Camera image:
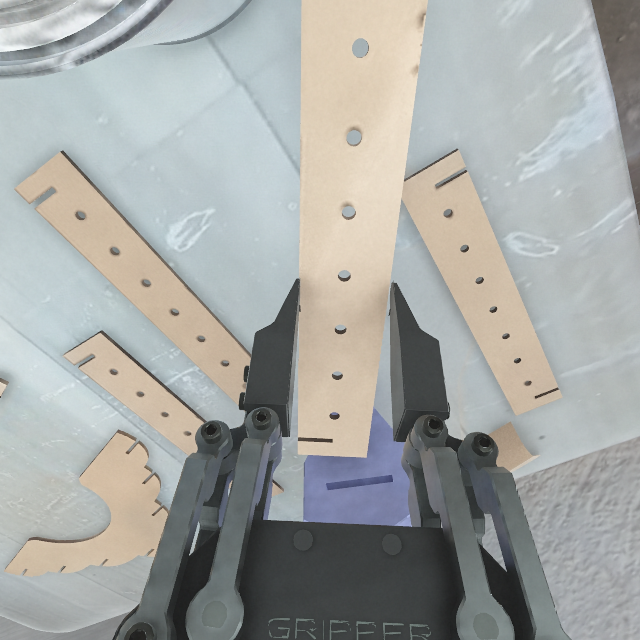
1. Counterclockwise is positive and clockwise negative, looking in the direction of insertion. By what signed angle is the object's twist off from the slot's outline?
-3.0°
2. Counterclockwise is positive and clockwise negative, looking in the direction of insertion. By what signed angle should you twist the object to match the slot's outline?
+3.0°
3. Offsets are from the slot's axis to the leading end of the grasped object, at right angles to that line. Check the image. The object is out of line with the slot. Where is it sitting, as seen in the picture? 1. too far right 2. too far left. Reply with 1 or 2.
2
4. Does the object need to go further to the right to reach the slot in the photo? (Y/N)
Y
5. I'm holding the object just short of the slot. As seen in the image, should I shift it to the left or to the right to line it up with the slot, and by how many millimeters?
To the right, 10.2 mm
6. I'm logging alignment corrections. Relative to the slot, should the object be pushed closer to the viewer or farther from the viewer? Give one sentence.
It should be pushed closer to the viewer.
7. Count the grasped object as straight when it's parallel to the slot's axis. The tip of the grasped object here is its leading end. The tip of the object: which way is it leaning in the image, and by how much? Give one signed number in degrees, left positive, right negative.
12.2°
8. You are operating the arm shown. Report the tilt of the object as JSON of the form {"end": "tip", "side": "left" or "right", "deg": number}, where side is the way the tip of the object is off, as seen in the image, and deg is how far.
{"end": "tip", "side": "left", "deg": 12.2}
